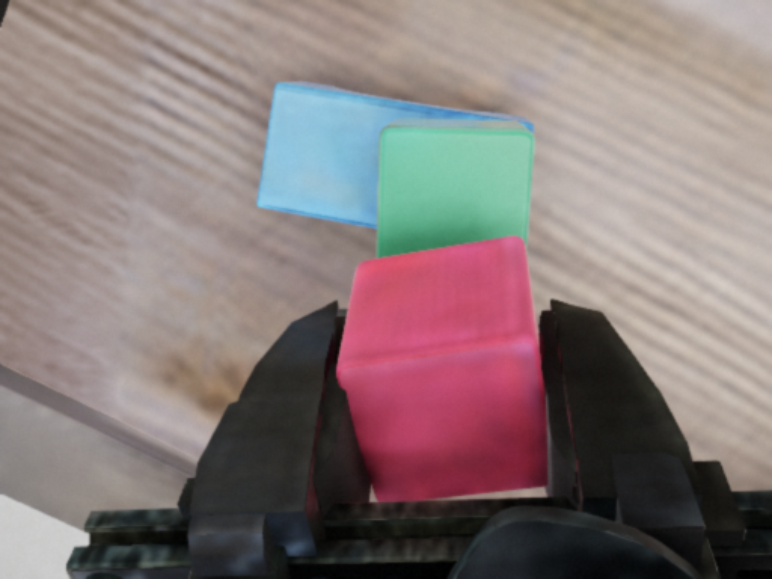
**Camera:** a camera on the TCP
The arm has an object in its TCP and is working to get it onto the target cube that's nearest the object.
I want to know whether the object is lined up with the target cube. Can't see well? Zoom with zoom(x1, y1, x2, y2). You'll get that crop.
zoom(190, 20, 670, 500)
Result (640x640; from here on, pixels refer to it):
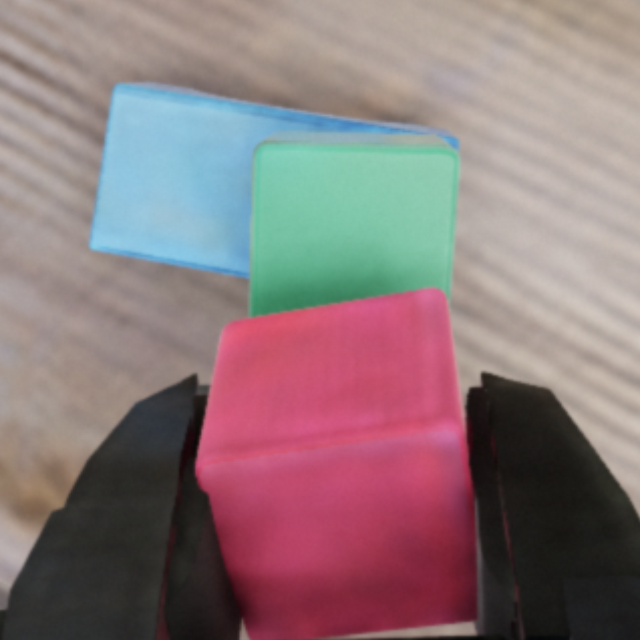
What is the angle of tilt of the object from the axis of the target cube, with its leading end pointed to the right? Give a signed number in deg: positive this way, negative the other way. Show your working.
Leading end at [349, 394]
20 mm back along its center line: [348, 491]
If it were straight, that would be at [345, 441]
The difference has a component of 4.2 px to the right
At about 8.43 px/mm, that's 4.2 / 8.43 = 0.5 mm
Its rear end leans asin(0.5 / 20) = 1° that way, so its leading end points to the left
Answer: -1
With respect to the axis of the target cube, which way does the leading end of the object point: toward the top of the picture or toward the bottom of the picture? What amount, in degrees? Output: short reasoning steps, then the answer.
Leading end at [349, 394]
20 mm back along its center line: [348, 491]
If it were straight, that would be at [345, 441]
The difference has a component of 52.8 px toward the bottom of the picture
At about 7.91 px/mm, that's 52.8 / 7.91 = 6.7 mm
Its rear end leans asin(6.7 / 20) = 20° that way, so its leading end points toward the top of the picture
Answer: 20° up
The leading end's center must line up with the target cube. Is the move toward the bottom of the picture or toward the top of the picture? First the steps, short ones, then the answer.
Leading end at [349, 394], target cube at [351, 247]
Gap along the axis ≈ 13.1 mm
Pushed straight on, it lands at [351, 369]
Its miss has a component of 121.8 px toward the bottom of the picture
Scale that way ≈ 6.74 px/mm
Offset = 121.8 / 6.74 = 18.1 mm
Answer: up
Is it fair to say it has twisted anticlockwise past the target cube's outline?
Yes
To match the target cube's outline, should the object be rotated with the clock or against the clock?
with
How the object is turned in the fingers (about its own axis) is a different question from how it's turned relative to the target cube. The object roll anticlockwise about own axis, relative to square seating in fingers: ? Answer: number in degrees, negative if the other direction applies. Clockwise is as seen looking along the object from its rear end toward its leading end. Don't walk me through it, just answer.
6
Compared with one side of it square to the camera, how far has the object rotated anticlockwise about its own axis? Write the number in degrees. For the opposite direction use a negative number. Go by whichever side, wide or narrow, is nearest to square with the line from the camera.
10
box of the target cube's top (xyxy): [246, 139, 463, 353]
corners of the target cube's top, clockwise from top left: [250, 139], [463, 145], [449, 353], [246, 343]
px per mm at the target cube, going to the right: 7.0
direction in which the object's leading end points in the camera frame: [0.07, -0.56, 0.83]
